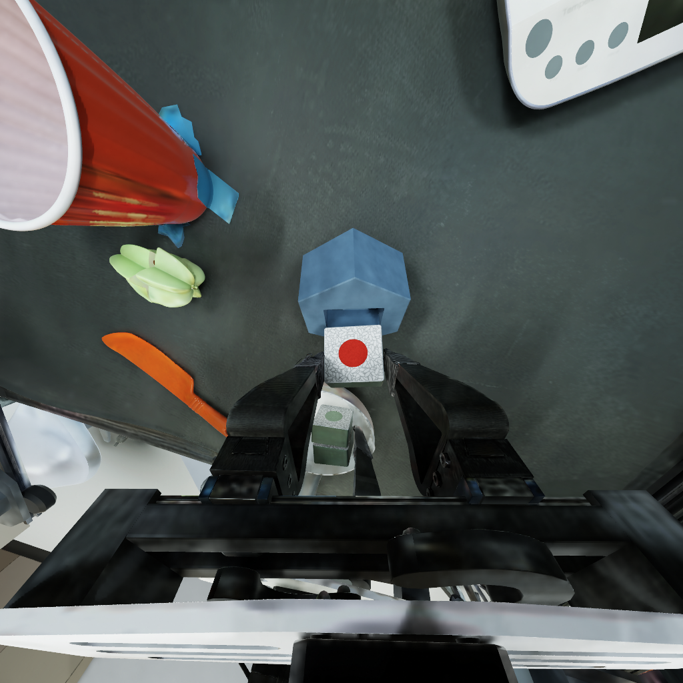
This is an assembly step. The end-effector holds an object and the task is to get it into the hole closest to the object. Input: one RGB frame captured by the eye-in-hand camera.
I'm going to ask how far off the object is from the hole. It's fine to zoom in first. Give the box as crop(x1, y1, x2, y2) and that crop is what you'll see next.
crop(280, 270, 420, 410)
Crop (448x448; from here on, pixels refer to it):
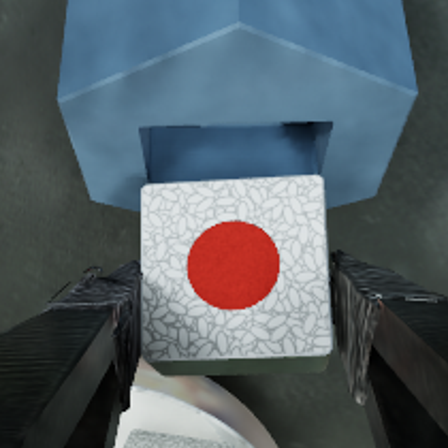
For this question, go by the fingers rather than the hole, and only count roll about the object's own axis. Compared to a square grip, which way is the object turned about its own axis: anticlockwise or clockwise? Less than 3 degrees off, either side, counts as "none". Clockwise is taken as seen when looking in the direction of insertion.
Anticlockwise
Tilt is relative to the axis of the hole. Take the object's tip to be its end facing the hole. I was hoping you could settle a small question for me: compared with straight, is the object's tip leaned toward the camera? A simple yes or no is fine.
Yes
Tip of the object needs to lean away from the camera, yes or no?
Yes
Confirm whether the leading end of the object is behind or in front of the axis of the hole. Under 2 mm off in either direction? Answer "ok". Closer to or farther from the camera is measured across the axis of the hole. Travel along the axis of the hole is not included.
Behind
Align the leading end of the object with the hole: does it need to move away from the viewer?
No
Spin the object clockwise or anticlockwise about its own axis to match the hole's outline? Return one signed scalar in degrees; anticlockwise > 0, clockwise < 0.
-5
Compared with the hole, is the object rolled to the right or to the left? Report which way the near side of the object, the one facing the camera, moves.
Left
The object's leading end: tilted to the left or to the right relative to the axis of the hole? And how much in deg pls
1 degree right
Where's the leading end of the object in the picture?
[234, 198]
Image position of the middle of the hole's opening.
[234, 155]
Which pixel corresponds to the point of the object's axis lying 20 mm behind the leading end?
[235, 286]
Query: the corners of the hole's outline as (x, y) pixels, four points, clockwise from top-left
[137, 124], [334, 121], [318, 181], [148, 184]
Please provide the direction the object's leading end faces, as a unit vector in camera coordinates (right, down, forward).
[0.00, -0.94, 0.35]
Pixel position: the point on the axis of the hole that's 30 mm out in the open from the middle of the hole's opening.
[238, 282]
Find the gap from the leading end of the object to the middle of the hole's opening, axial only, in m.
0.008
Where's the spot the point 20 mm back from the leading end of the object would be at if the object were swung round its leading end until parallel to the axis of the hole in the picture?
[236, 283]
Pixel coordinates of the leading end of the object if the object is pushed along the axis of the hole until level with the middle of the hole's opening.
[233, 167]
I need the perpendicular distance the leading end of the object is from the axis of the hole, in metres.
0.005
